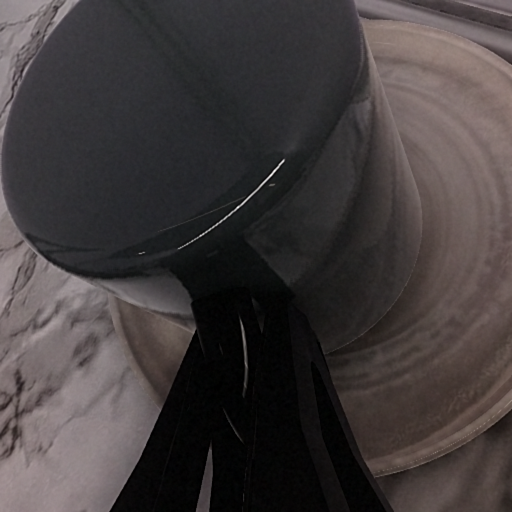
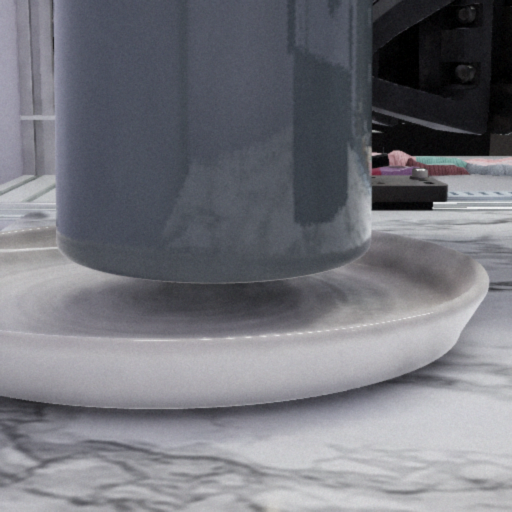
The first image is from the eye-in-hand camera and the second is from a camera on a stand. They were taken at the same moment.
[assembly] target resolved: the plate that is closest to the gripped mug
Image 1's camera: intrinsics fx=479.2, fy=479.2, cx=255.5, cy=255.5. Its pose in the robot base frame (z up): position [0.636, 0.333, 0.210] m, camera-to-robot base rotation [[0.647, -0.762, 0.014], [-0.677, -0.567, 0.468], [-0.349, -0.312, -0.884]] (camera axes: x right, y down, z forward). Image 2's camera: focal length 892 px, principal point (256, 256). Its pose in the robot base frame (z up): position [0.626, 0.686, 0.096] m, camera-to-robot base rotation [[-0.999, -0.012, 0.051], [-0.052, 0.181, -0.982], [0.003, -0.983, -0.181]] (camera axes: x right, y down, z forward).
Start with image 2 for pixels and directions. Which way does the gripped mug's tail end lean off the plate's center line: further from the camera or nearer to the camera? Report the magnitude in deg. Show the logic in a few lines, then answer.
If it were straight, the gripped mug would be seen about 80° from end-on
It's seen about 76° from end-on
Its tail end leans 80 - 76 = 4° nearer to the camera, so its leading end points further from the camera
So: 4 degrees nearer

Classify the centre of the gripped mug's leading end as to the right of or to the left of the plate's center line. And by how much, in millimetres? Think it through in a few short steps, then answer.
Leading end at (214, 241), plate at (182, 259)
Gap along the axis ≈ 5.7 mm
Pushed straight in, it lands at (215, 259)
Its miss has a component of 32.7 px to the right
Scale that way ≈ 3.22 px/mm
Offset = 32.7 / 3.22 = 10.2 mm
So: 10.2 mm right
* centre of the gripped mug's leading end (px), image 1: (287, 232)
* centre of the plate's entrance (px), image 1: (307, 216)
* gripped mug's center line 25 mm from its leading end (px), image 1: (260, 203)
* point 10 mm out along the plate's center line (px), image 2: (181, 228)
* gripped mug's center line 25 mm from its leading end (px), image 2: (214, 161)
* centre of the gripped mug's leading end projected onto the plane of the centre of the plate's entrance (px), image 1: (291, 237)

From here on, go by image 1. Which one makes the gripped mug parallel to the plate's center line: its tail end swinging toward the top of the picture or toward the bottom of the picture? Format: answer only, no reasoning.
down

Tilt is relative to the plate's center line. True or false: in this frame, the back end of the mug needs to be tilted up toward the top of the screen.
False

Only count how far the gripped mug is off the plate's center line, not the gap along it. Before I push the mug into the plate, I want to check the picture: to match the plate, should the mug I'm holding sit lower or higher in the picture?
higher

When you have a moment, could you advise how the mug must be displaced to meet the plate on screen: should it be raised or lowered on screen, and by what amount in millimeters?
Raised, 7.9 mm
